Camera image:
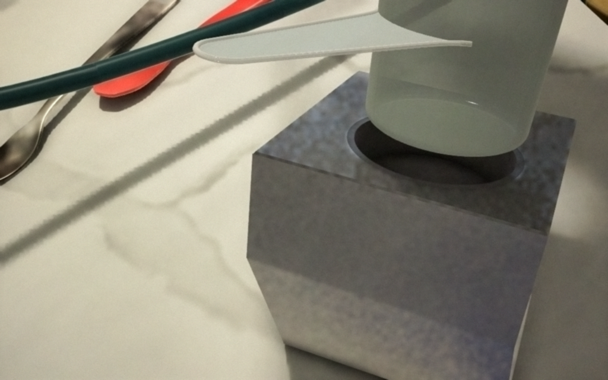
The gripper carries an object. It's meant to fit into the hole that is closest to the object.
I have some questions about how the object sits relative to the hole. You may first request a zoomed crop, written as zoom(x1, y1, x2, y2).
zoom(288, 0, 608, 320)
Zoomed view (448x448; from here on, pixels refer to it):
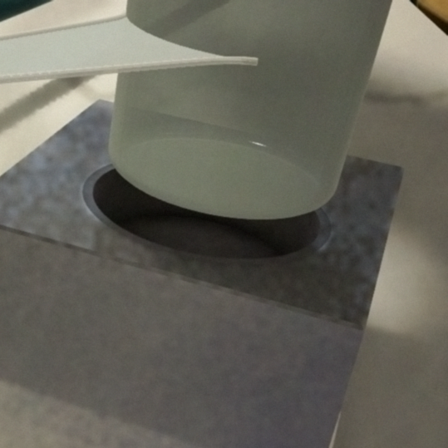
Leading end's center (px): (218, 174)
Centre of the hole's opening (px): (205, 204)
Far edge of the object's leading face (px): (225, 138)
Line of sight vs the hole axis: 67 degrees
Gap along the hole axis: 8 mm
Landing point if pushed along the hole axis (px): (211, 209)

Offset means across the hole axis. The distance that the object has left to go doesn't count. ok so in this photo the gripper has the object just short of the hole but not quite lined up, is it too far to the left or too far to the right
too far to the right

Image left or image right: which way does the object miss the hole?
Image right

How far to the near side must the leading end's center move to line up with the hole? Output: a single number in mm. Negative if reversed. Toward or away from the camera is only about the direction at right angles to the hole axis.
-2

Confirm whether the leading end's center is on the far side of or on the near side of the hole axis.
Near side
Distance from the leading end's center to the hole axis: 2 mm
